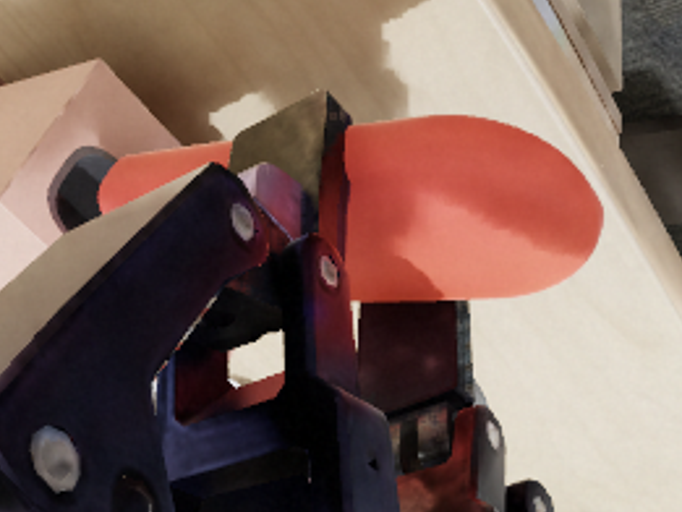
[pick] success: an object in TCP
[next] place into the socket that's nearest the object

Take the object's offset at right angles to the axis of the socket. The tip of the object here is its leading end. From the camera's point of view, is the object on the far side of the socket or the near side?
The far side
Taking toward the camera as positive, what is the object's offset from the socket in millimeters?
-1.8 mm
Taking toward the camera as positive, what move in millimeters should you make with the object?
1.8 mm
